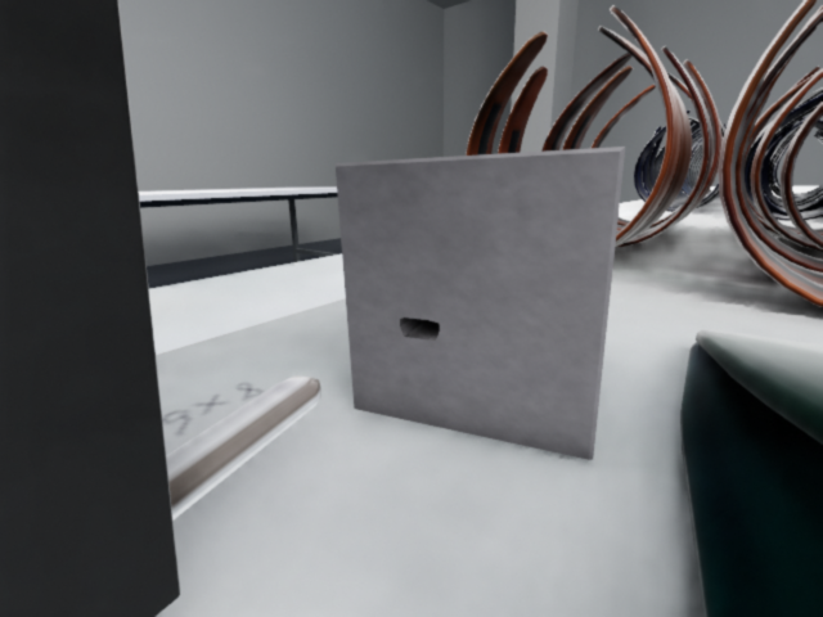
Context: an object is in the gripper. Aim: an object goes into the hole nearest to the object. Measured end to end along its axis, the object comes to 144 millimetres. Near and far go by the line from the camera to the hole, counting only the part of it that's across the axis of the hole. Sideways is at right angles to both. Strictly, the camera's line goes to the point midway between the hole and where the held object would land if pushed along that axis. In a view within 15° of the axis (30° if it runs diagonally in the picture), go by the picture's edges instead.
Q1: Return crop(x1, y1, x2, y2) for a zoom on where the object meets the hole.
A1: crop(150, 140, 560, 550)
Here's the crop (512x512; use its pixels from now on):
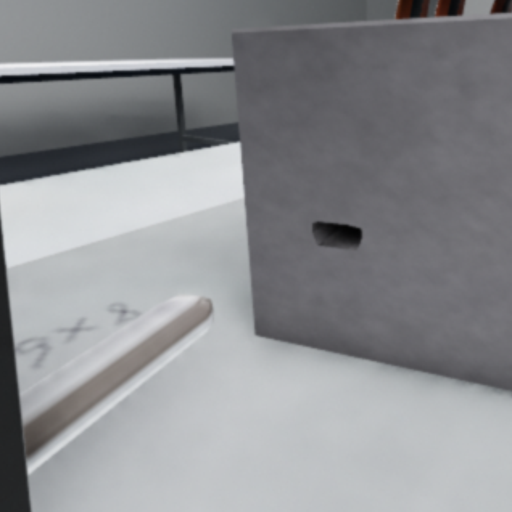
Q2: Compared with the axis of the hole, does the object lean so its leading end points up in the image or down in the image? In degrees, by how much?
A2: Up, 1°
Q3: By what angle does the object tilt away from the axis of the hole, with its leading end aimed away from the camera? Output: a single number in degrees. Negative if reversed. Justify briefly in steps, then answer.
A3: Leading end at (196,307)
10 mm back along its center line: (130,355)
If it were straight, that would be at (134,350)
The difference has a component of 6.4 px away from the camera
At about 6.41 px/mm, that's 6.4 / 6.41 = 1.0 mm
Its tail end leans asin(1.0 / 10) = 6° that way, so its leading end points towards the camera
Final answer: -6
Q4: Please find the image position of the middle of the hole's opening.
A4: (336,235)
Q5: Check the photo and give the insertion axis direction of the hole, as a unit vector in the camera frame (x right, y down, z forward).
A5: [0.42, -0.27, 0.87]
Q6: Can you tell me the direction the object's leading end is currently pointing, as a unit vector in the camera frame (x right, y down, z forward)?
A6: [0.47, -0.34, 0.82]
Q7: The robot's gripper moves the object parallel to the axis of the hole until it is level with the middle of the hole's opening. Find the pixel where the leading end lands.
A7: (322,221)
